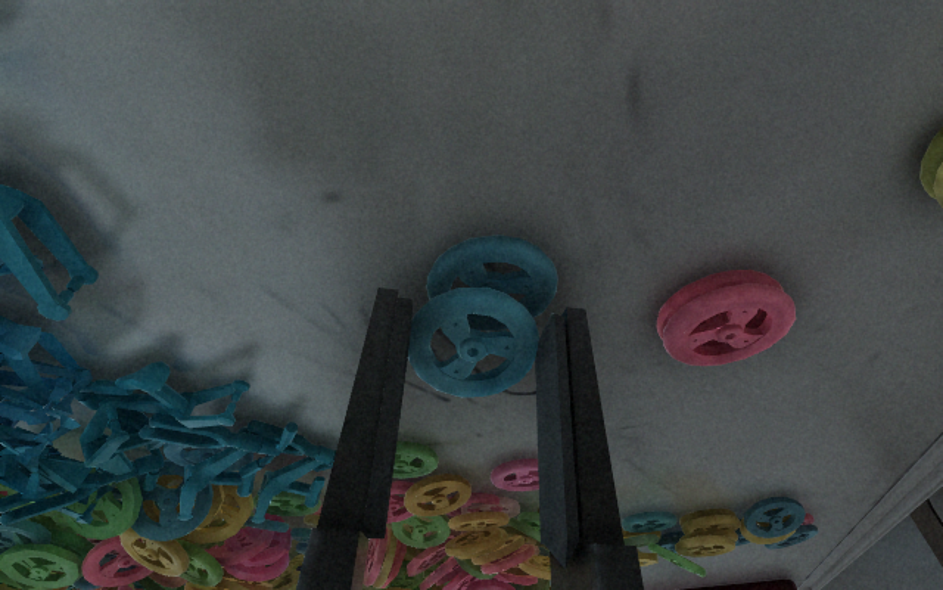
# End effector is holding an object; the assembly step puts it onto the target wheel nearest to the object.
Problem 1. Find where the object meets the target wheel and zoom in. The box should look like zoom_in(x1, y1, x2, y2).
zoom_in(320, 160, 650, 490)
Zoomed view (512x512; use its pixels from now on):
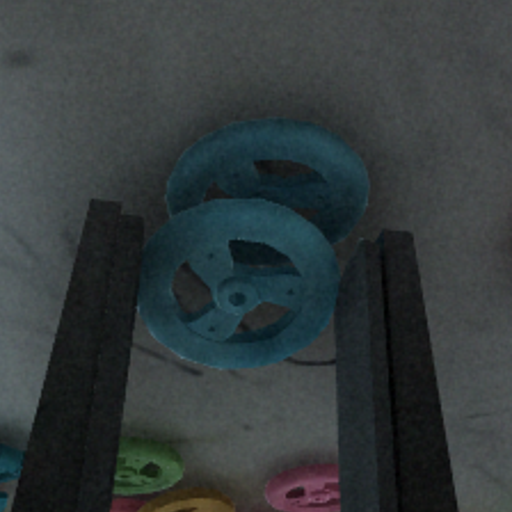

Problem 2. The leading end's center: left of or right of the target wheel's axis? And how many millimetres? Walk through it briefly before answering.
Leading end at [236, 278], target wheel at [269, 211]
Gap along the axis ≈ 6.6 mm
Pushed straight on, it lands at [235, 244]
Its miss has a component of 36.0 px left
Scale that way ≈ 6.53 px/mm
Offset = 36.0 / 6.53 = 5.5 mm
Answer: 5.5 mm left

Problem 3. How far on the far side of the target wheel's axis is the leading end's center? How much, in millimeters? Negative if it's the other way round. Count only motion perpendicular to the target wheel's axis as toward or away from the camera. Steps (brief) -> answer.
Leading end at [236, 278], target wheel at [269, 211]
Gap along the axis ≈ 6.6 mm
Pushed straight on, it lands at [235, 244]
Its miss has a component of 31.0 px farther from the camera
Scale that way ≈ 4.19 px/mm
Offset = 31.0 / 4.19 = 7.4 mm
Answer: +7.4

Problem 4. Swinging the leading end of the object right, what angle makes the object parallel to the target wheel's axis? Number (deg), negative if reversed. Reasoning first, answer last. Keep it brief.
Leading end at [236, 278]
10 mm back along its center line: [238, 322]
If it were straight, that would be at [238, 335]
The difference has a component of 0.8 px right
At about 7.12 px/mm, that's 0.8 / 7.12 = 0.1 mm
Its rear end leans asin(0.1 / 10) = 1° that way, so its leading end points left
Answer: +1

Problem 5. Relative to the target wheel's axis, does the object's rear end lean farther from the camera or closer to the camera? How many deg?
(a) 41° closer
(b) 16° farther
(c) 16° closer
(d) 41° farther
c

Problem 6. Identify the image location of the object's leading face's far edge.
[242, 351]

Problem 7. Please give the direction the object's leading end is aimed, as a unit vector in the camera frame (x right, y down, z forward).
[-0.03, -0.53, 0.85]

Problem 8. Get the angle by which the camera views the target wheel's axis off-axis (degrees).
49

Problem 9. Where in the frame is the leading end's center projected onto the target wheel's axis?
[271, 245]
